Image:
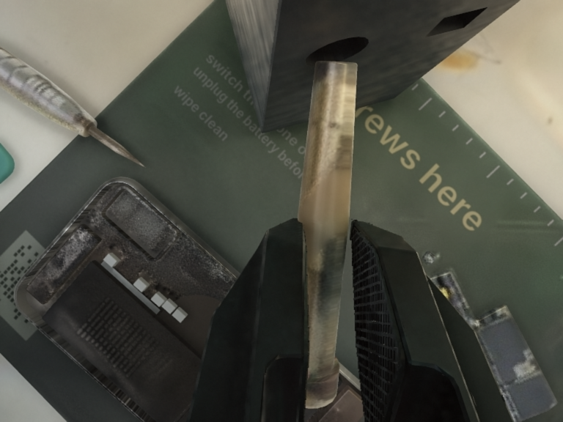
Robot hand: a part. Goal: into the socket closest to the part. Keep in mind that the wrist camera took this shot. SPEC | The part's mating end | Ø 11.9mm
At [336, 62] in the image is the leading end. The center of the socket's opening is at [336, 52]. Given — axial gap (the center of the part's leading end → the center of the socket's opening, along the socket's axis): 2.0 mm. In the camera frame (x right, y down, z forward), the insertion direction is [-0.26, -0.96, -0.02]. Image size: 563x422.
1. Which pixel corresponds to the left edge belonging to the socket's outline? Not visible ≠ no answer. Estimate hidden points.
[305, 63]
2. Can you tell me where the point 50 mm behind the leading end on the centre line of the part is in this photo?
[318, 269]
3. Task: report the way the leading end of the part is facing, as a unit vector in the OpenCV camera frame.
[0.05, -0.95, -0.32]
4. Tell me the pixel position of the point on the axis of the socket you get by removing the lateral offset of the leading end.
[338, 61]
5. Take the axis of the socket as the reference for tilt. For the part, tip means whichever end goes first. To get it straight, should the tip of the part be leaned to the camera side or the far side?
Lean it 14° to the far side.
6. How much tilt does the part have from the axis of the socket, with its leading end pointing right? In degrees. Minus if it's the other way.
21
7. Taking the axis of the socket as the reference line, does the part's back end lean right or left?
left
